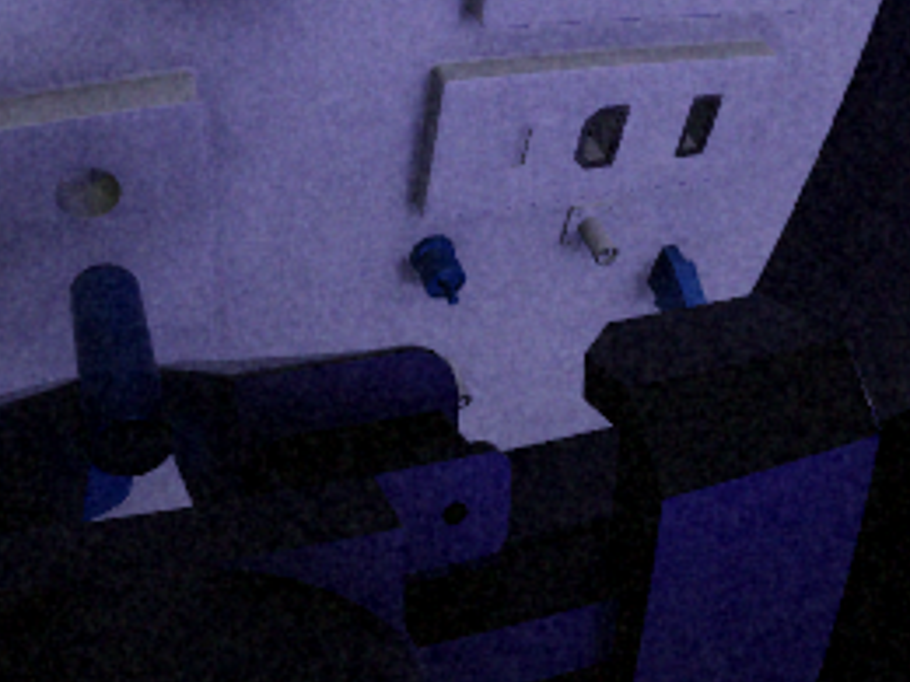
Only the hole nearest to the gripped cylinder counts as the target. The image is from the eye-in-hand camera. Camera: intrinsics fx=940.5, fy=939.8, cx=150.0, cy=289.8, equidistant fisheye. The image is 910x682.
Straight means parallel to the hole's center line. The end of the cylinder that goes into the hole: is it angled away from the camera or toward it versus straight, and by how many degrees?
Away from the camera, 11°
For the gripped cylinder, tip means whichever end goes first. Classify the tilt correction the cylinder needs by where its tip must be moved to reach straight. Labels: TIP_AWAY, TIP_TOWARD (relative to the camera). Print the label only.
TIP_TOWARD
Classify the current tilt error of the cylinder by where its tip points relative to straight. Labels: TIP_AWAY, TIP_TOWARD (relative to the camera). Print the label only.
TIP_AWAY
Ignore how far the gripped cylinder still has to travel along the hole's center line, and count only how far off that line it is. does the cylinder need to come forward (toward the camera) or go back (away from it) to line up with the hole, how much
back, 2.3 mm
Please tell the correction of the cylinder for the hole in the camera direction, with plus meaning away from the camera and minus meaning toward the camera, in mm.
+2.3 mm
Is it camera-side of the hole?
Yes.
